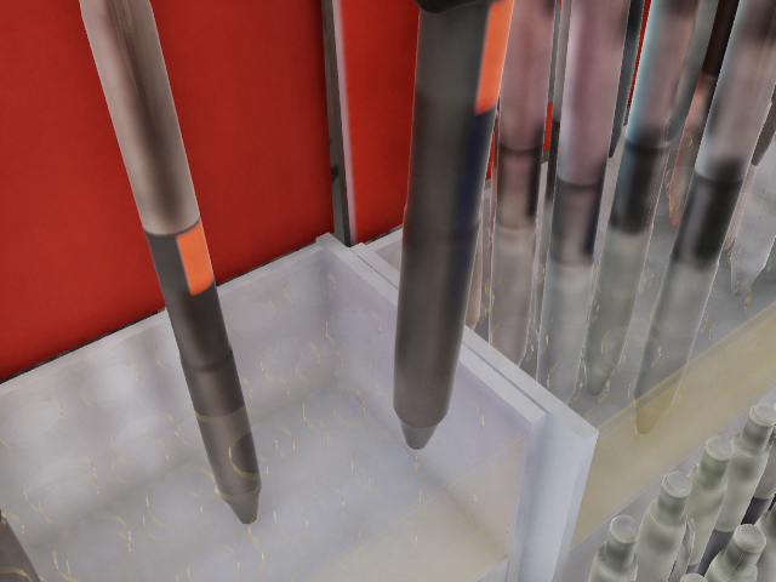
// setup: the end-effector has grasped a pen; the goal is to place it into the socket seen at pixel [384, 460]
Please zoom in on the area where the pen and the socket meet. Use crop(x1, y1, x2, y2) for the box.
crop(330, 320, 530, 520)
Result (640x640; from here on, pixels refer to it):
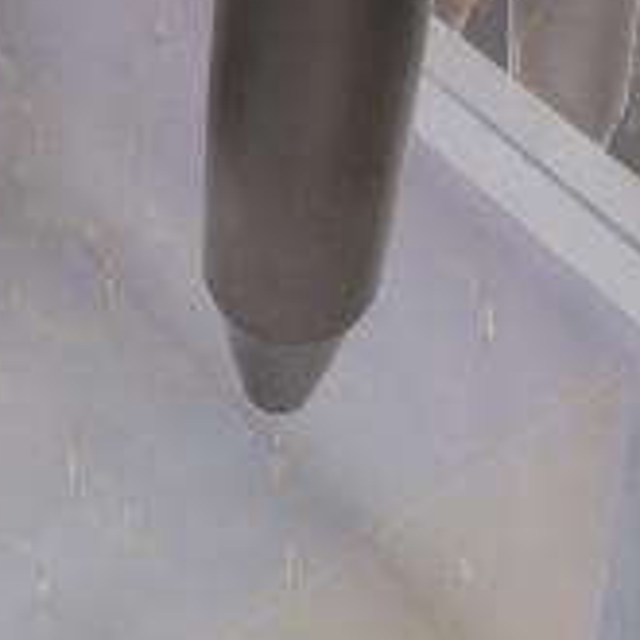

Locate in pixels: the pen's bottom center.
(277, 396)

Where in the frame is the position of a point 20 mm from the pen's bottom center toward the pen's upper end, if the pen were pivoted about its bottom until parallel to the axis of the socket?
(282, 171)

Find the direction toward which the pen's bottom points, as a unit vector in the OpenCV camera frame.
[-0.04, 0.69, 0.72]

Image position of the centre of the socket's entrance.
(175, 448)

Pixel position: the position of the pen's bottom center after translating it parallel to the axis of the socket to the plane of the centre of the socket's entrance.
(276, 431)

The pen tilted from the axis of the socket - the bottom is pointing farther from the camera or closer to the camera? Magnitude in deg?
5 deg farther

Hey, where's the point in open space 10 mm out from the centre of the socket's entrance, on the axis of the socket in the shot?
(173, 345)

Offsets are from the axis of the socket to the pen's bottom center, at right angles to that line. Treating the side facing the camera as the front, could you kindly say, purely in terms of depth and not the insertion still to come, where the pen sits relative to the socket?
Behind it

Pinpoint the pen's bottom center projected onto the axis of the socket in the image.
(174, 413)

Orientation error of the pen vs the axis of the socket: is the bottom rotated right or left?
Left

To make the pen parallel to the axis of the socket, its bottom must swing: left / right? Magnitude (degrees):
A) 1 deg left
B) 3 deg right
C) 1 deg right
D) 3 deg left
B

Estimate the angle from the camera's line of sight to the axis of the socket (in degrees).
36

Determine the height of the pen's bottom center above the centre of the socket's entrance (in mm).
3.4
